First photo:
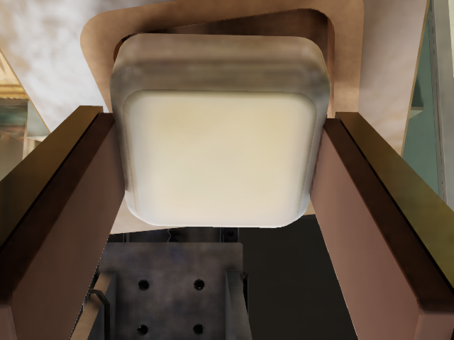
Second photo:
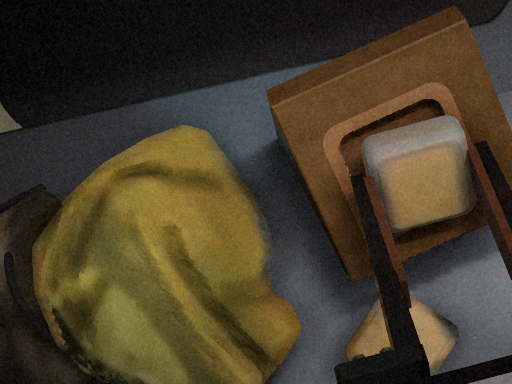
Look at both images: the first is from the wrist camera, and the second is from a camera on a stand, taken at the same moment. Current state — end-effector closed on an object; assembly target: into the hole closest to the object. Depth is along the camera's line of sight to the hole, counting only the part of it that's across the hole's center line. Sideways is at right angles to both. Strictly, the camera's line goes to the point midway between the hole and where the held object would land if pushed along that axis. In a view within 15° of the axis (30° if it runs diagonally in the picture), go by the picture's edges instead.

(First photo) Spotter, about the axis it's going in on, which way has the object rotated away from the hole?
Clockwise

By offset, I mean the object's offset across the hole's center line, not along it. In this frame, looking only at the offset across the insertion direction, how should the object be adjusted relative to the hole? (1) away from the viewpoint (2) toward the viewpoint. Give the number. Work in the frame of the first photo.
1

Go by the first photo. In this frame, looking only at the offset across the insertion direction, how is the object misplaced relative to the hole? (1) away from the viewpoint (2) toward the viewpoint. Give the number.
2

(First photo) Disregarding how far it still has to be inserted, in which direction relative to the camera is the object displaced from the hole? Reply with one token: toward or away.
toward

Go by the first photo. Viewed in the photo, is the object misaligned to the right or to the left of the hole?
Left

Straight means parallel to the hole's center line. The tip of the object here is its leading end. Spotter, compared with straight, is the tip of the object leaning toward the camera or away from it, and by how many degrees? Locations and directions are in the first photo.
Away from the camera, 8°
